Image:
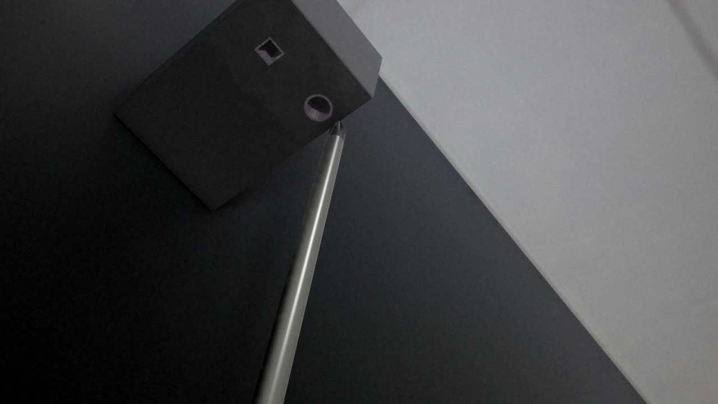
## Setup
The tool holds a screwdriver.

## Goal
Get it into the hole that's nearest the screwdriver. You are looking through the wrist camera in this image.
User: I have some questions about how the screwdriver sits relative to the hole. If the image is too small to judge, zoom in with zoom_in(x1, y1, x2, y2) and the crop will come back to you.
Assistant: zoom_in(280, 70, 410, 200)
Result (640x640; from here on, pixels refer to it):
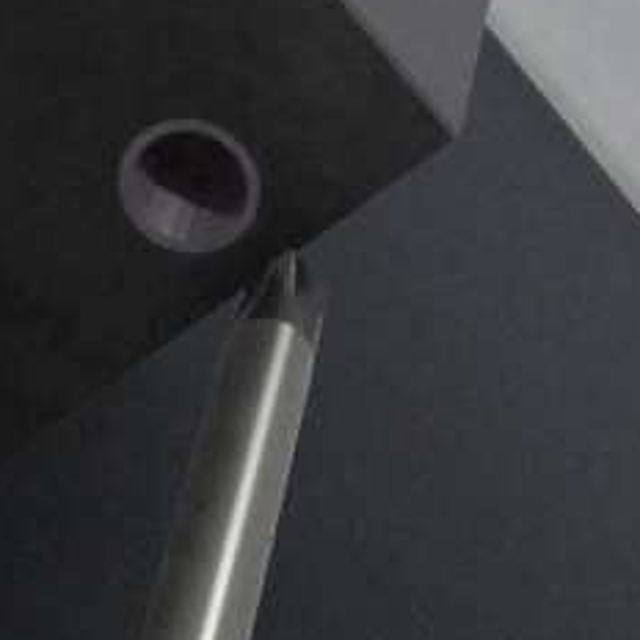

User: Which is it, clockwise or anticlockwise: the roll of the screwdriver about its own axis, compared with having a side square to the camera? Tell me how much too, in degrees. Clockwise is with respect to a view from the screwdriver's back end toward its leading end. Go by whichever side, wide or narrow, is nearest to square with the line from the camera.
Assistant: clockwise, 29°

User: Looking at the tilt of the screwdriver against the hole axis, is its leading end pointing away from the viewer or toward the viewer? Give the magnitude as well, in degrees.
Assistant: toward, 1°

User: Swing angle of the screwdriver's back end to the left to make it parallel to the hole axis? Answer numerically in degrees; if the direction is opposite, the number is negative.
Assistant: 1

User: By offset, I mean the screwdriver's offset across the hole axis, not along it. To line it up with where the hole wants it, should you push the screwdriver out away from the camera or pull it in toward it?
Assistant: Pull in

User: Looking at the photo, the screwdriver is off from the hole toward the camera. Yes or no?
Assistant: No

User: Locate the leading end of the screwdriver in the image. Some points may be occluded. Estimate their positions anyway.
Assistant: [292, 259]

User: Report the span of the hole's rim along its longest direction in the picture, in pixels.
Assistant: 119 px

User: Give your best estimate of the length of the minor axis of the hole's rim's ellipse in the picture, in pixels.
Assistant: 108 px

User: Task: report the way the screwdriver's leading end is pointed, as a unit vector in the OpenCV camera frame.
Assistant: [0.09, -0.54, 0.84]

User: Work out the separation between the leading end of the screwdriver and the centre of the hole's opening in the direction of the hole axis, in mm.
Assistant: 2 mm

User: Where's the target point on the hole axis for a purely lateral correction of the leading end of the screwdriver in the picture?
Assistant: [185, 196]

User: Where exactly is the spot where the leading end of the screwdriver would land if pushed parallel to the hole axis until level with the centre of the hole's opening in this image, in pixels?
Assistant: [296, 248]
